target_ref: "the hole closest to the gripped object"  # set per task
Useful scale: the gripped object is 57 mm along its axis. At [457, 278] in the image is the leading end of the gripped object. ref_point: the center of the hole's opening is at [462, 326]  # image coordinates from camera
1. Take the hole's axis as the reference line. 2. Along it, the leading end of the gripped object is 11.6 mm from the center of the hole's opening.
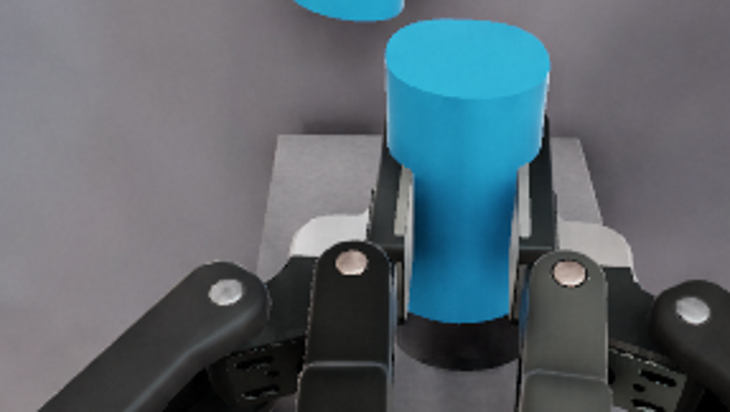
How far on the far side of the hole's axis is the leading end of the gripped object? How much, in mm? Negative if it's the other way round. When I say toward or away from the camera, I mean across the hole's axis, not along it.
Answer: 3

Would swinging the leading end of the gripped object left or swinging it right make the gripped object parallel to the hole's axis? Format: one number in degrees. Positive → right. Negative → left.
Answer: 0.0

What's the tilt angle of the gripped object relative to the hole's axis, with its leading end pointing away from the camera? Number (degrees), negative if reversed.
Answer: 3.7

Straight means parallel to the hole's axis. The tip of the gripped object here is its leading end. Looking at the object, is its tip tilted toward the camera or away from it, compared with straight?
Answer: away
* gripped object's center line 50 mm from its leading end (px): [473, 91]
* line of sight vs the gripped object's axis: 41.2°
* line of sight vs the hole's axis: 41.8°
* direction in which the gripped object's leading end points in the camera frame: [-0.06, 0.72, 0.69]
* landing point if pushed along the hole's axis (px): [454, 315]
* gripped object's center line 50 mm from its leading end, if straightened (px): [474, 81]
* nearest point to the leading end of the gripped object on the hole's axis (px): [466, 290]
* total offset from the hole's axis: 4 mm
